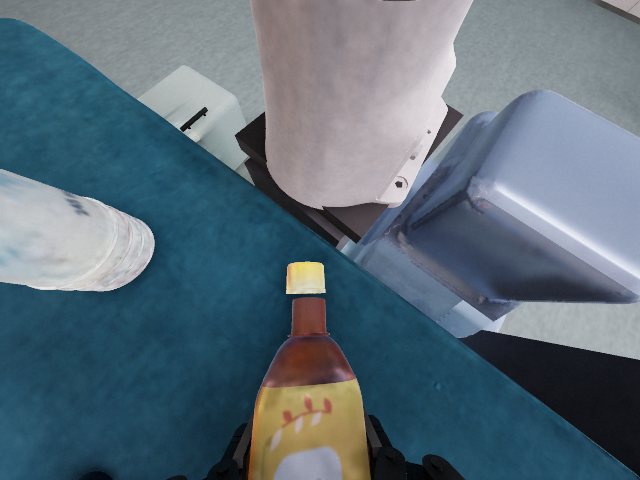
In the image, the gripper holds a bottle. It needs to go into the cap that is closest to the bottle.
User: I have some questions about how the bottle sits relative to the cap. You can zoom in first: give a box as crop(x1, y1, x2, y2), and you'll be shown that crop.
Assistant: crop(190, 250, 380, 440)
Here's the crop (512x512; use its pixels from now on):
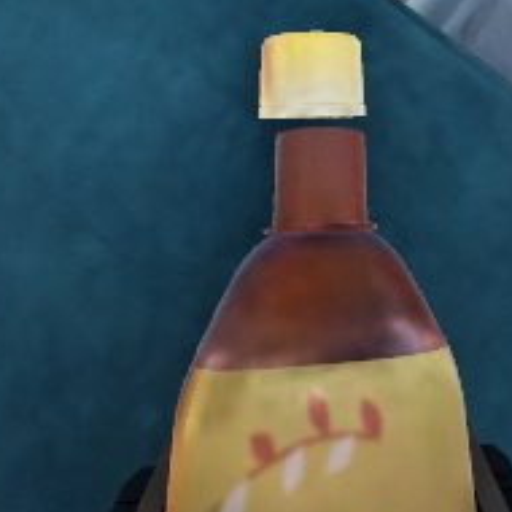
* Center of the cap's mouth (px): [312, 116]
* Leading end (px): [320, 135]
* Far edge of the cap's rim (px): [312, 117]
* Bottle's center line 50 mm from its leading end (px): [324, 347]
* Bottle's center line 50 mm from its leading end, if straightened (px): [324, 336]
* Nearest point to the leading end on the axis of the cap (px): [312, 135]
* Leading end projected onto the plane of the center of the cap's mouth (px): [320, 116]

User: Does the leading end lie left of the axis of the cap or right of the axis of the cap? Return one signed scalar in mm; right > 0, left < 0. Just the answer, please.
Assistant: +2.3

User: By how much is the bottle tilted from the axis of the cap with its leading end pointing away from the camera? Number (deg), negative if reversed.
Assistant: +11

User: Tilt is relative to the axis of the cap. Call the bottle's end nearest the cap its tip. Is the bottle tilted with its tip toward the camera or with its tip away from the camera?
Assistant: It's tilted 11° with its tip away from the camera.
